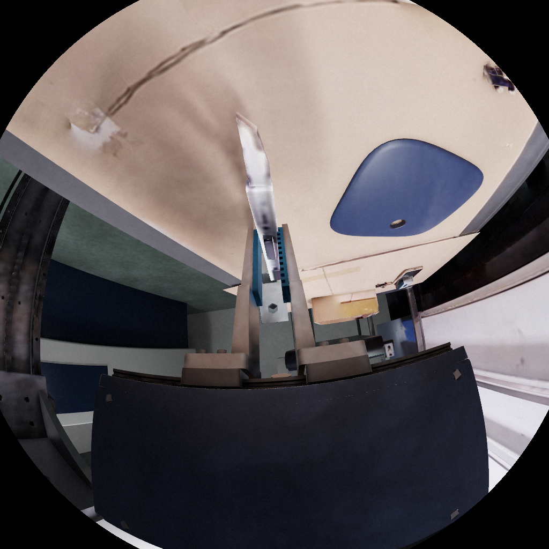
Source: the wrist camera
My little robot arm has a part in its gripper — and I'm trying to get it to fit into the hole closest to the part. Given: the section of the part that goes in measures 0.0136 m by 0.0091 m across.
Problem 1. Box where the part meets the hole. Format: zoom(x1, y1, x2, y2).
zoom(220, 220, 320, 320)
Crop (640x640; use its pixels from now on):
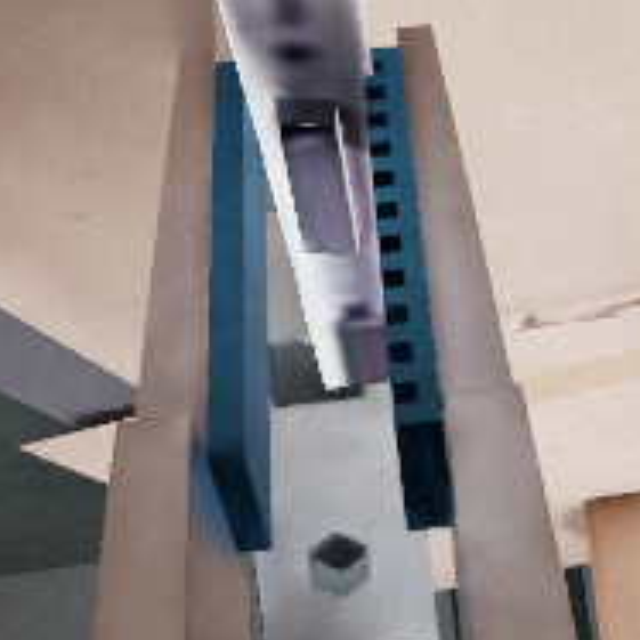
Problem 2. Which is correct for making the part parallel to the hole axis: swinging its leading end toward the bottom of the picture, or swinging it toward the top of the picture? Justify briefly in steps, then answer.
Leading end at [366, 361]
50 mm back along its center line: [340, 213]
If it were straight, that would be at [375, 353]
The difference has a component of 141.6 px toward the top of the picture
At about 8.24 px/mm, that's 141.6 / 8.24 = 17.2 mm
Its rear end leans asin(17.2 / 50) = 20° that way, so its leading end points toward the bottom of the picture
So: Up
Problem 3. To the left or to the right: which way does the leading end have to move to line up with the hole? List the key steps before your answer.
Leading end at [366, 361], hole at [316, 369]
Gap along the axis ≈ 5.7 mm
Pushed straight in, it lands at [365, 361]
Its miss has a component of 48.6 px to the right
Scale that way ≈ 6.22 px/mm
Offset = 48.6 / 6.22 = 7.8 mm
So: Left
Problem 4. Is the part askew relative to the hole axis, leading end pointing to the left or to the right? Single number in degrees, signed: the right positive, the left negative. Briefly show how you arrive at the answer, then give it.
Leading end at [366, 361]
50 mm back along its center line: [340, 213]
If it were straight, that would be at [375, 353]
The difference has a component of 34.9 px to the left
At about 8.27 px/mm, that's 34.9 / 8.27 = 4.2 mm
Its rear end leans asin(4.2 / 50) = 5° that way, so its leading end points to the right
So: +5
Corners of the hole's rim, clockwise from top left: [264, 341], [360, 330], [368, 398], [272, 409]
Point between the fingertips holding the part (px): [315, 105]
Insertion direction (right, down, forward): [-0.01, 0.03, 1.00]
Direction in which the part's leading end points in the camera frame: [0.07, 0.37, 0.93]
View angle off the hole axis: 1°
